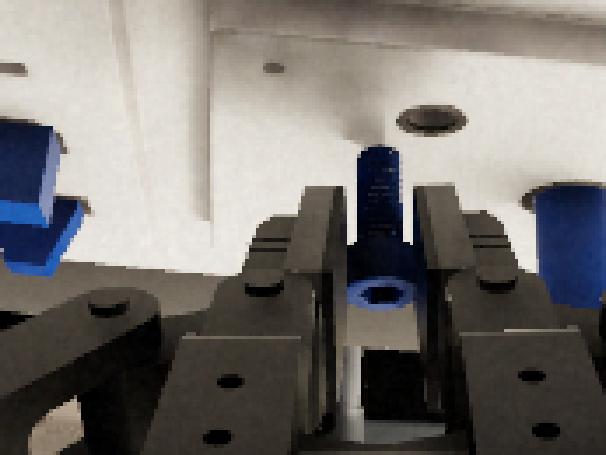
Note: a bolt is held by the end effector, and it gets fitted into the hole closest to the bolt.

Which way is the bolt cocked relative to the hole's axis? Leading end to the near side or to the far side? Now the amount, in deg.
Far side, 11 degrees
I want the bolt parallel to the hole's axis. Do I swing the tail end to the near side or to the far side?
Far side
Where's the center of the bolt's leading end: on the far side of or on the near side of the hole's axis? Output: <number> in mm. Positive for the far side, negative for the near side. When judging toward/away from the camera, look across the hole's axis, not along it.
8.0
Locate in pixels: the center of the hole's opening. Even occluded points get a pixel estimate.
(432,120)
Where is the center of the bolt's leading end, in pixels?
(378,156)
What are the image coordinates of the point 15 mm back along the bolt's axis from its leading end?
(380,226)
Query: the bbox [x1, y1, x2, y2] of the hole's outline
[407, 109, 457, 131]
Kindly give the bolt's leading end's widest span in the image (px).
45 px
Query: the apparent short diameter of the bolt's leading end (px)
25 px
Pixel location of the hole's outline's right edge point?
(457,121)
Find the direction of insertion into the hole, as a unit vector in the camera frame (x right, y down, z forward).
[0.01, -0.88, 0.47]
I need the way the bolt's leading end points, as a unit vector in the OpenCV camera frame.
[-0.02, -0.78, 0.63]
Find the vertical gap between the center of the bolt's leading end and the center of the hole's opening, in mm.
3.3 mm
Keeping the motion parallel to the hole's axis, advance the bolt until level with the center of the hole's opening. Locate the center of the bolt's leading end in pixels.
(379,139)
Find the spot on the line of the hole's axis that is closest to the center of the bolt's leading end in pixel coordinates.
(432,137)
